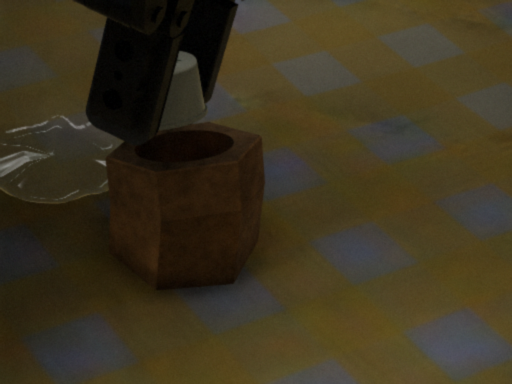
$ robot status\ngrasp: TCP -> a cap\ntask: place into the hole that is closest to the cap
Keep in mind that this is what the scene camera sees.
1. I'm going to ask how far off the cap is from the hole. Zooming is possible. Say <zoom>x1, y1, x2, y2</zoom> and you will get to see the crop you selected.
<zoom>50, 0, 340, 290</zoom>
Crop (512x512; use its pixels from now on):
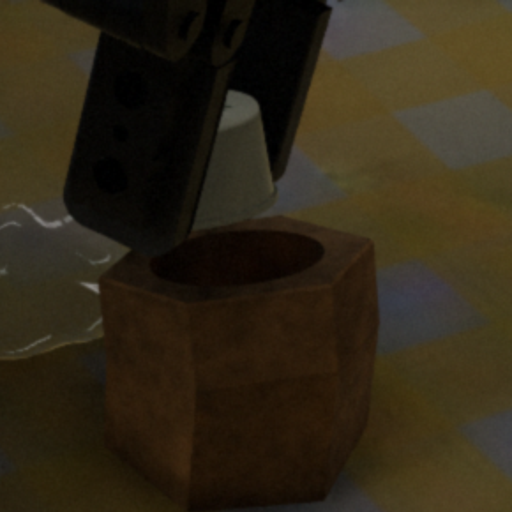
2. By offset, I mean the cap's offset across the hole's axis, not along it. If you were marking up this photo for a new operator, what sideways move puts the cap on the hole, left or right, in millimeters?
Right, 7 mm
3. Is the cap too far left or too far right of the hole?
left
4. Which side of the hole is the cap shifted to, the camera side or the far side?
The camera side, 16 mm.
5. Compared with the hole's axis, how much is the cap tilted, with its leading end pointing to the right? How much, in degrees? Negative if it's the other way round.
1
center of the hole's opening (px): (236, 257)
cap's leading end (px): (190, 205)
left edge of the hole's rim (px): (148, 265)
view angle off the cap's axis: 74 deg
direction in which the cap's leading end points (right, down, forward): [0.09, 0.94, 0.33]
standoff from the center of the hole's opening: 15 mm
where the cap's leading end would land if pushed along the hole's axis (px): (198, 287)
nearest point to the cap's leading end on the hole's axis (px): (229, 177)
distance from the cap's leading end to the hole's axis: 17 mm
